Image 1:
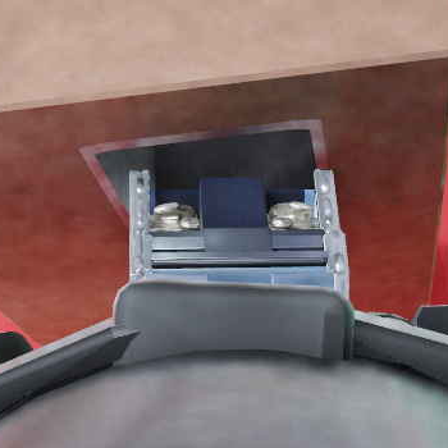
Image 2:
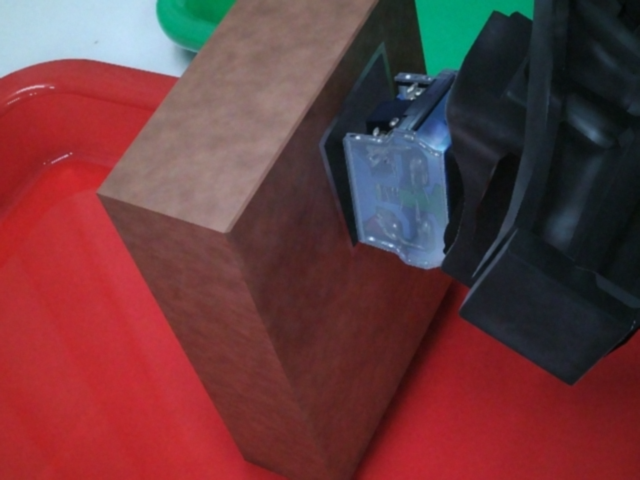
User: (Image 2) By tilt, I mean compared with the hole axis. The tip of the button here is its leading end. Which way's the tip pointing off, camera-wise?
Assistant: Away from the camera.
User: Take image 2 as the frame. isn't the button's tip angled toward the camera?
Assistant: no
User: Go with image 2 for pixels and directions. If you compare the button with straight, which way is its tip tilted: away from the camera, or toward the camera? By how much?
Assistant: Away from the camera, 2 degrees
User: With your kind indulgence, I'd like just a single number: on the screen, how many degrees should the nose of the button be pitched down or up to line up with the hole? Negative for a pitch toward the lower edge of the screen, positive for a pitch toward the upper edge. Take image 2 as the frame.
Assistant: +3°
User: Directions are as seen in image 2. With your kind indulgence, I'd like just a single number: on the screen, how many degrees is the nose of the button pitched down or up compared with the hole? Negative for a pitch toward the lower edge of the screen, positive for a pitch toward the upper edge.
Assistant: -3°
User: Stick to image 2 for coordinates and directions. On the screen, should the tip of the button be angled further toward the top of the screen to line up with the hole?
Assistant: Yes
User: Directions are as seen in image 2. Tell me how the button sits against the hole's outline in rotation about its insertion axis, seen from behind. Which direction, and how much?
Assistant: Clockwise, 13 degrees
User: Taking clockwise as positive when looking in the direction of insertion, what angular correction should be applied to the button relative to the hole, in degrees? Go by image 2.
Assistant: -13°
